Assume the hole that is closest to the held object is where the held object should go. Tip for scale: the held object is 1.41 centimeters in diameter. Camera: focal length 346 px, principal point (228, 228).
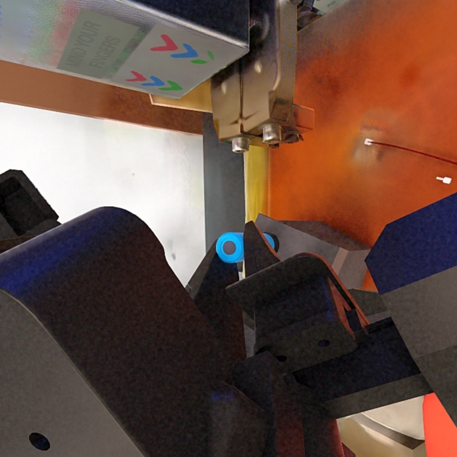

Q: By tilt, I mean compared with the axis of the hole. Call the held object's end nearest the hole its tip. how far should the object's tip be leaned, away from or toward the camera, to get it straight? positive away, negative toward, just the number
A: -4°
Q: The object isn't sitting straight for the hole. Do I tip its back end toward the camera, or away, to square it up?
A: Away
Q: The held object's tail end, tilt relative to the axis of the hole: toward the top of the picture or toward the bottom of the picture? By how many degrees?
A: 5° down
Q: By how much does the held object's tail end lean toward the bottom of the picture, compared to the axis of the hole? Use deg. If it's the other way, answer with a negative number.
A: 5
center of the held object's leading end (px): (263, 245)
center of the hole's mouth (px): (266, 245)
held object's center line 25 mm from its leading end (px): (248, 246)
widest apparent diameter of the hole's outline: 27 px
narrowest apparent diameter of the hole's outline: 25 px
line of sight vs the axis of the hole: 21°
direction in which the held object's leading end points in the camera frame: [0.41, 0.02, 0.91]
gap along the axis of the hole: 3.6 mm
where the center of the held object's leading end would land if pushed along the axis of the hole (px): (265, 245)
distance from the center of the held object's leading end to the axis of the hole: 0.8 mm
